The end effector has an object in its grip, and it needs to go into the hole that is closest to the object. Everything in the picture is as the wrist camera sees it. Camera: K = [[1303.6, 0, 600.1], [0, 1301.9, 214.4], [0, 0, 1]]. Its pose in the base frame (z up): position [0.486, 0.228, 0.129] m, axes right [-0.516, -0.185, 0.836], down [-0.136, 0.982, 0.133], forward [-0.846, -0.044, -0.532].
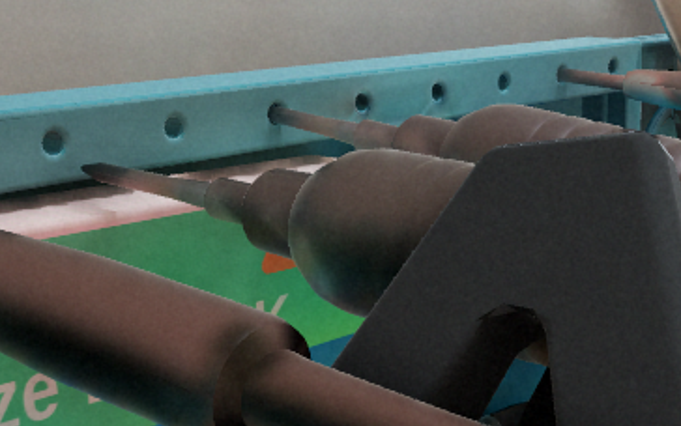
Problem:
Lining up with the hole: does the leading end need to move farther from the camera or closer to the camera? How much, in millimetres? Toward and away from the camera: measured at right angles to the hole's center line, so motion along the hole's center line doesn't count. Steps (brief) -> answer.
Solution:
Leading end at (83, 168), hole at (55, 143)
Gap along the axis ≈ 1.3 mm
Pushed straight in, it lands at (75, 166)
Its miss has a component of 24.7 px farther from the camera
Scale that way ≈ 8.6 px/mm
Offset = 24.7 / 8.6 = 2.9 mm
Answer: 2.9 mm closer
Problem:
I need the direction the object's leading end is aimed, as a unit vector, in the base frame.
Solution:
[0.00, -0.02, -1.00]
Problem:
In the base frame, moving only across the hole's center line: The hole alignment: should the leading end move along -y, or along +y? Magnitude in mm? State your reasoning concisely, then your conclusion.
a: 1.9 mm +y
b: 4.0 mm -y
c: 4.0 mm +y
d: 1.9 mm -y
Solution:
Move down in the image ≈ -2.0 mm, along [-0.02, 1.00, 0.00]
Move farther from the camera ≈ -2.9 mm, along [-1.00, -0.02, 0.00]
y: -2.0 × 1.0 + -2.9 × -0.02 = -1.9 mm
Answer: d
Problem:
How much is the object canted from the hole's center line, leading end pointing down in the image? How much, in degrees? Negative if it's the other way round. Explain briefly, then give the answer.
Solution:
Leading end at (83, 168)
30 mm back along its center line: (288, 213)
If it were straight, that would be at (290, 206)
The difference has a component of 7.6 px down in the image
At about 11.04 px/mm, that's 7.6 / 11.04 = 0.7 mm
Its back end leans asin(0.7 / 30) = 1° that way, so its leading end points up in the image
Answer: -1
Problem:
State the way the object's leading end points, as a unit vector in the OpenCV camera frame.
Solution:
[-0.83, -0.16, 0.53]
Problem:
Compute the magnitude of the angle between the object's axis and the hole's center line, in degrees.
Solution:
1
